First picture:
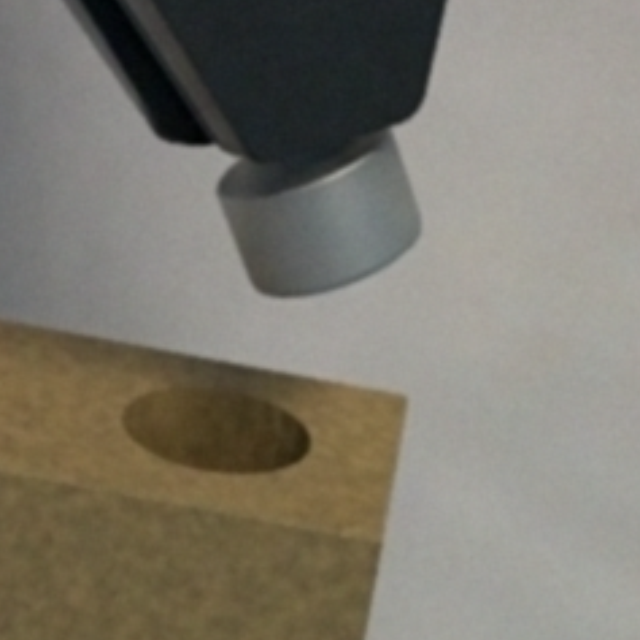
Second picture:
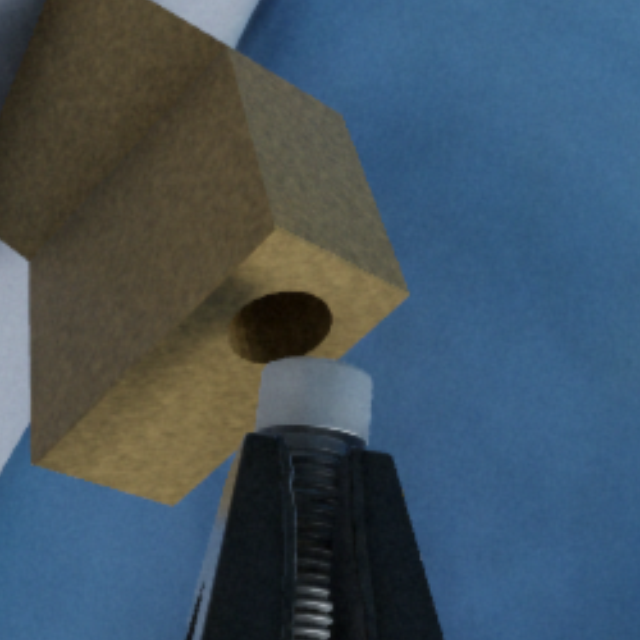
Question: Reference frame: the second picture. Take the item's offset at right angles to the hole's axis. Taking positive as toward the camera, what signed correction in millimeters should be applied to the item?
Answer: -6.5 mm
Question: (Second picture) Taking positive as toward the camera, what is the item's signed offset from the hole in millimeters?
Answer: +6.5 mm
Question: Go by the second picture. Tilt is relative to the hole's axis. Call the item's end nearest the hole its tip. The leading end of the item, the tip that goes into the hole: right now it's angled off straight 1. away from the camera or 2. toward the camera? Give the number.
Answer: 2
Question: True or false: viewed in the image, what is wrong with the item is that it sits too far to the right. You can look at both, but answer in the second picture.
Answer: True
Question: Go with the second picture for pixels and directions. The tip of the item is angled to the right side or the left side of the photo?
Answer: It is angled to the right side.
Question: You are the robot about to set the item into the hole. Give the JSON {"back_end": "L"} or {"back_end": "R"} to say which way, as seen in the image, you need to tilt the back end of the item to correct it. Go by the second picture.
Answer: {"back_end": "R"}
